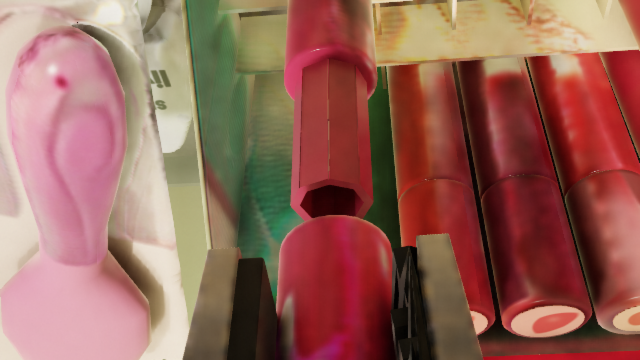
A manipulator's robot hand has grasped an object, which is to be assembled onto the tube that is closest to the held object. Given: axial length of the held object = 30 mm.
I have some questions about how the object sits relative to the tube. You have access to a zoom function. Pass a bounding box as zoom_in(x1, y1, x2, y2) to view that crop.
zoom_in(190, 80, 470, 360)
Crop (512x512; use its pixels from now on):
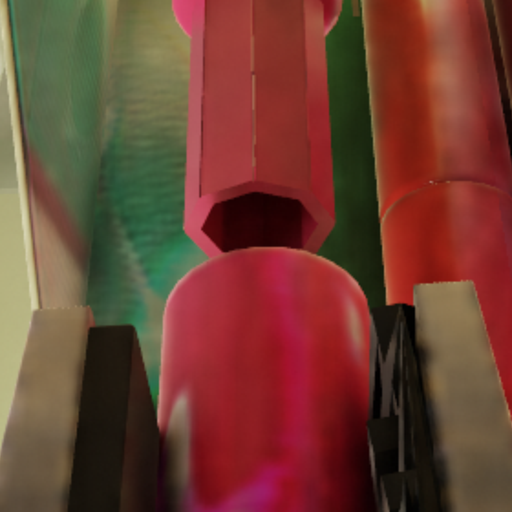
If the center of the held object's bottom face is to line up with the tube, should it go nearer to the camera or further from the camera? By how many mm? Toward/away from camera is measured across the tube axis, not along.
nearer, 2 mm
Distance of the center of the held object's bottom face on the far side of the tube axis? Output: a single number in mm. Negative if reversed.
+2
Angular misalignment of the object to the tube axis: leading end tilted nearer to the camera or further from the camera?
further
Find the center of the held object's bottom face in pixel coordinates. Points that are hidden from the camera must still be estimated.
[266, 317]
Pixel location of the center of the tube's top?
[258, 227]
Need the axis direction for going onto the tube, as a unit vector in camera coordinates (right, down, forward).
[0.00, -0.79, 0.61]
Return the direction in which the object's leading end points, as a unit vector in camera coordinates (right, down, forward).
[0.00, -0.65, 0.76]
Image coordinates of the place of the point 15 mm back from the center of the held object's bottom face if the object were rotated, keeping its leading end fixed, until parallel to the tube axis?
[268, 488]
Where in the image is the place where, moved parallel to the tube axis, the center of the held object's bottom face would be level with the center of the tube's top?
[265, 240]
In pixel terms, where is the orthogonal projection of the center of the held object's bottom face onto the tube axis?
[259, 303]
